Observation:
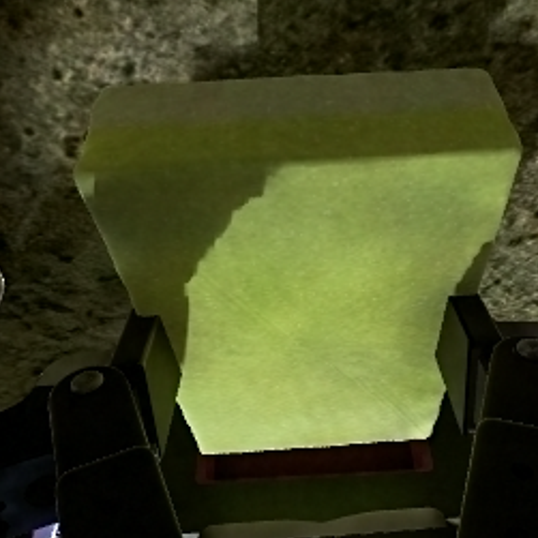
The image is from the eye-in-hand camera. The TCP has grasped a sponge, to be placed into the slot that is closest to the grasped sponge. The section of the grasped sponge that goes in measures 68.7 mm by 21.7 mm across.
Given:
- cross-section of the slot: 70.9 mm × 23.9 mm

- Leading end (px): (314, 414)
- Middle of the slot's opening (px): (313, 440)
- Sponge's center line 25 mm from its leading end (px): (312, 376)
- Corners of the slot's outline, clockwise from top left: (210, 413), (412, 403), (424, 468), (204, 481)
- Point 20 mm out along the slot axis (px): (312, 407)
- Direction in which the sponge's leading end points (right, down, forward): [0.01, 0.66, 0.75]
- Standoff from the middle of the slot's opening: 22 mm
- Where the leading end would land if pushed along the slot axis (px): (315, 450)
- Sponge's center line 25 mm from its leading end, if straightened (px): (313, 364)
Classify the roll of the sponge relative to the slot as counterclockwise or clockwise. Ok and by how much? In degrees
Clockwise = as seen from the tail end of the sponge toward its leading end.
1 degree counterclockwise
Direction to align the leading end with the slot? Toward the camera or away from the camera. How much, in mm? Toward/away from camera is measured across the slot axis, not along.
4 mm away
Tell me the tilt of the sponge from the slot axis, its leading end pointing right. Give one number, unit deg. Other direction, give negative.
+1
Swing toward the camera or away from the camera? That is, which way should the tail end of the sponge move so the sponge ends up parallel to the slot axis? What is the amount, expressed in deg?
8 degrees away
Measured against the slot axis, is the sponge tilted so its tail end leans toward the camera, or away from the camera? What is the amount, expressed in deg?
8 degrees toward
